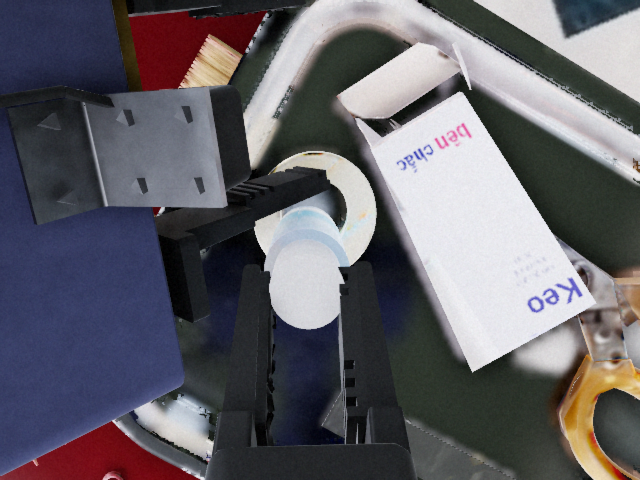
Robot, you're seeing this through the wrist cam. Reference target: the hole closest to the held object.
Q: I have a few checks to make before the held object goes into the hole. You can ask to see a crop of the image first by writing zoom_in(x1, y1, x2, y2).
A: zoom_in(210, 130, 390, 310)
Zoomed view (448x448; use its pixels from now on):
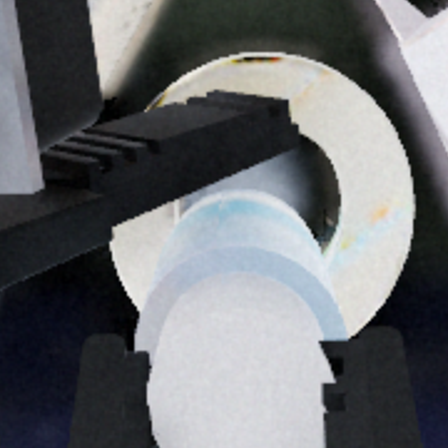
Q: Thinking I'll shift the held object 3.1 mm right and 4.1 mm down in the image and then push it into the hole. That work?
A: Not yet. That move goes the wrong way. Move the held object 3.1 mm right and 4.1 mm up in the image. Then push it straight in.
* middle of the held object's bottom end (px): (242, 265)
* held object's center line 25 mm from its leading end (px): (241, 293)
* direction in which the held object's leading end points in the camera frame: [-0.02, -0.14, 0.99]
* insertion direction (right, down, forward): [-0.03, -0.14, 0.99]
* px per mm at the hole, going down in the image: 6.5
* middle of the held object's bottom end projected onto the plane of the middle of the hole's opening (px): (240, 240)
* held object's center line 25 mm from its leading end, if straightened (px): (243, 292)
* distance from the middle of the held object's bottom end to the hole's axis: 5.2 mm
